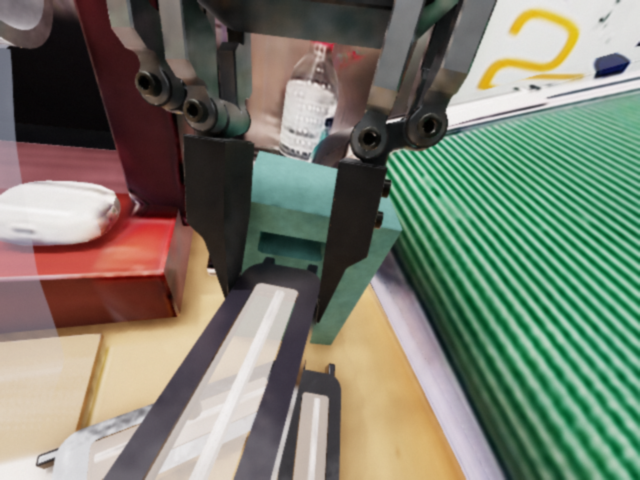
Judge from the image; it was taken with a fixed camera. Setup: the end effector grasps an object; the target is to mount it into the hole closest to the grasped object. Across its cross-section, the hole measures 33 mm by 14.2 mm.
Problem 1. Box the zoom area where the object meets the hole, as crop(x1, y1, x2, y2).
crop(50, 150, 380, 480)
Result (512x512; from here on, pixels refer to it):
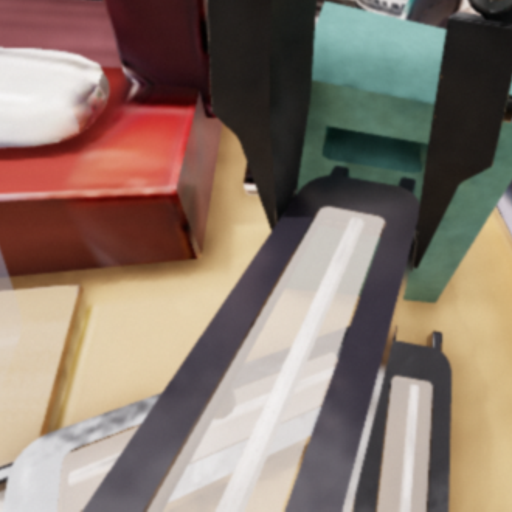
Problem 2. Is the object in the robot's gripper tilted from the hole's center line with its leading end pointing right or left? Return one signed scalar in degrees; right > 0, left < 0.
+13
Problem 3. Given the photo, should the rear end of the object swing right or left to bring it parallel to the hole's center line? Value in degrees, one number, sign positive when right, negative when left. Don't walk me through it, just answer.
+13
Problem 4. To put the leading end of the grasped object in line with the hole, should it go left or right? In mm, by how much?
0.5 mm left
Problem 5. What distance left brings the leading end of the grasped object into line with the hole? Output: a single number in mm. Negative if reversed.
+0.5
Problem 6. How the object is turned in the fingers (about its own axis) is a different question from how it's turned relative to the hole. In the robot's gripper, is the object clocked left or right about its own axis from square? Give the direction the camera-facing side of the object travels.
left
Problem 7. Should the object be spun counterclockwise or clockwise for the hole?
Clockwise
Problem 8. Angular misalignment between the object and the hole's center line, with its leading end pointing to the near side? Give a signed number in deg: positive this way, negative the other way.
-8
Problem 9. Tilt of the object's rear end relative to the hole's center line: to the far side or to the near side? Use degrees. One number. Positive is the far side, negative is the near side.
-8
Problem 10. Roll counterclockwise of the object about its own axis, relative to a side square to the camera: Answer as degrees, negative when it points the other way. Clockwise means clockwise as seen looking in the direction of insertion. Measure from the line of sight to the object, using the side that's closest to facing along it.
+17
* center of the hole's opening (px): [376, 151]
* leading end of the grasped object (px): [375, 182]
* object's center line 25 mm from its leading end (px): [347, 246]
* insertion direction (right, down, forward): [-0.02, -0.67, 0.74]
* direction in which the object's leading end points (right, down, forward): [0.18, -0.53, 0.83]
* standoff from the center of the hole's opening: 13.4 mm
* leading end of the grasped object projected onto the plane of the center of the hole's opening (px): [377, 150]
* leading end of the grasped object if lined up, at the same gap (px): [373, 183]
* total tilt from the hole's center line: 15°
